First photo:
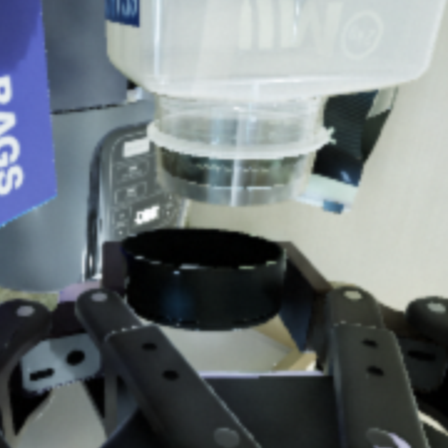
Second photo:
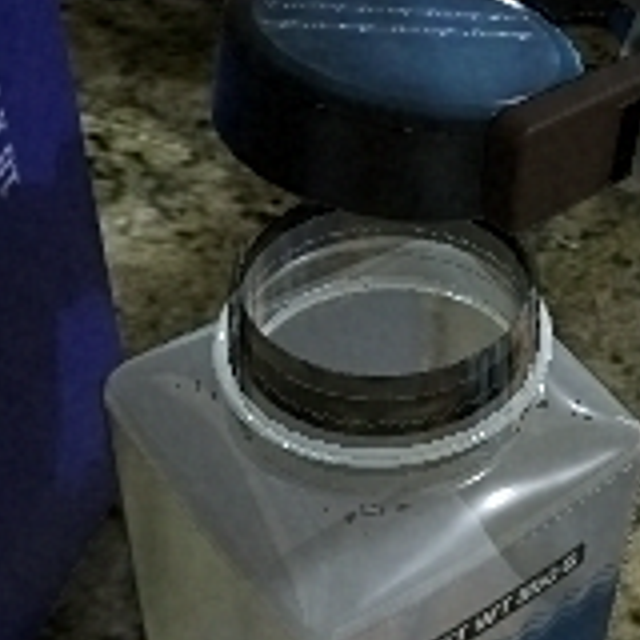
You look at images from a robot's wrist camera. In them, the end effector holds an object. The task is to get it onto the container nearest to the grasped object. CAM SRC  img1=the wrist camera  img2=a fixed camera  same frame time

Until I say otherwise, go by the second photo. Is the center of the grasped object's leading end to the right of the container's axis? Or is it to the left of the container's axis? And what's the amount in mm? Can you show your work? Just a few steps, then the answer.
Leading end at x=394, y=132, container at x=391, y=273
Gap along the axis ≈ 19.6 mm
Pushed straight on, it lands at x=392, y=217
Its miss has a component of 0.5 px to the right
Scale that way ≈ 6.21 px/mm
Offset = 0.5 / 6.21 = 0.1 mm
So: right, 0.1 mm
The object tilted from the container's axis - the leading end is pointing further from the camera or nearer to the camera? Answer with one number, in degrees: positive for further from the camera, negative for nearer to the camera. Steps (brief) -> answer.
Leading end at x=394, y=132
10 mm back along its center line: x=403, y=81
If it were straight, that would be at x=394, y=85
The difference has a component of 6.2 px further from the camera
At about 3.74 px/mm, that's 6.2 / 3.74 = 1.7 mm
Its back end leans asin(1.7 / 10) = 10° that way, so its leading end points nearer to the camera
So: -10
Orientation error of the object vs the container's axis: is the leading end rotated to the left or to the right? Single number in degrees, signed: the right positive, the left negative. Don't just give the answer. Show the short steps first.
Leading end at x=394, y=132
10 mm back along its center line: x=403, y=81
If it were straight, that would be at x=394, y=85
The difference has a component of 8.9 px to the right
At about 6.56 px/mm, that's 8.9 / 6.56 = 1.4 mm
Its back end leans asin(1.4 / 10) = 8° that way, so its leading end points to the left
So: -8
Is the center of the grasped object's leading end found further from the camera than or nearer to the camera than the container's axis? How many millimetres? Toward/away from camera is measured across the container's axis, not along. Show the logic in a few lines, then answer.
The second photo: leading end at x=394, y=132, container at x=391, y=273
The first photo: leading end at x=200, y=245, container at x=230, y=179
Let g be the gap along the axis, d the offset away from the second photo's camera, and s the offset to the right in the second photo
s ≈ 0.1 mm
In the second photo it looks 23.6 mm out along the axis: 0.7 g + 0.71 d = 23.6
In the first photo it looks 22.2 mm out along the axis: 0.95 g + 0.27 d + 0.19 s = 22.2
Solving: g = 19.3 mm, d = 14.2 mm
So: further, 14.2 mm
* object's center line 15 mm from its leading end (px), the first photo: x=198, y=287
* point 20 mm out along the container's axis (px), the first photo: x=225, y=233
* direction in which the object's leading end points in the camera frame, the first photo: [0.01, -0.97, -0.26]
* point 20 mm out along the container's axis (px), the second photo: x=392, y=186
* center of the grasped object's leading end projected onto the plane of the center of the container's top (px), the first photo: x=203, y=190
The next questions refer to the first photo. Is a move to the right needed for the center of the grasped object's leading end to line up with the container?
yes
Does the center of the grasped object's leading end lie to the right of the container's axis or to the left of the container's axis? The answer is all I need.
left
